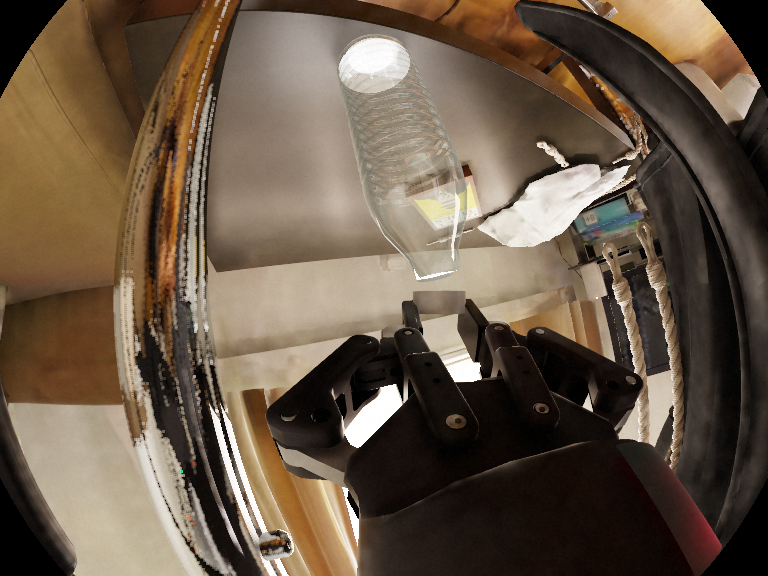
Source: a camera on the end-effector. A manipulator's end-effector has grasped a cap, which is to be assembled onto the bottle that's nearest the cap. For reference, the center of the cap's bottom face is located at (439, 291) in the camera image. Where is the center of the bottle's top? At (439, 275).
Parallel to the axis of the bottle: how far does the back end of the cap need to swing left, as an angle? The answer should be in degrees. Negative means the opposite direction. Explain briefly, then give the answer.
Leading end at (439, 291)
10 mm back along its center line: (439, 309)
If it were straight, that would be at (443, 308)
The difference has a component of 4.3 px left
At about 1.8 px/mm, that's 4.3 / 1.8 = 2.4 mm
Its back end leans asin(2.4 / 10) = 14° that way, so its leading end points right
=> -14

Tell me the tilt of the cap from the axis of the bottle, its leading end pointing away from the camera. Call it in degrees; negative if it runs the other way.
-5

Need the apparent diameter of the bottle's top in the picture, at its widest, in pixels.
47 px

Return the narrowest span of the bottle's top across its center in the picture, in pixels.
8 px

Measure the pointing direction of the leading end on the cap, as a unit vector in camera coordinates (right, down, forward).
[0.00, -1.00, 0.04]

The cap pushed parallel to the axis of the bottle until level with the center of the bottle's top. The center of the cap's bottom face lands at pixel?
(435, 278)
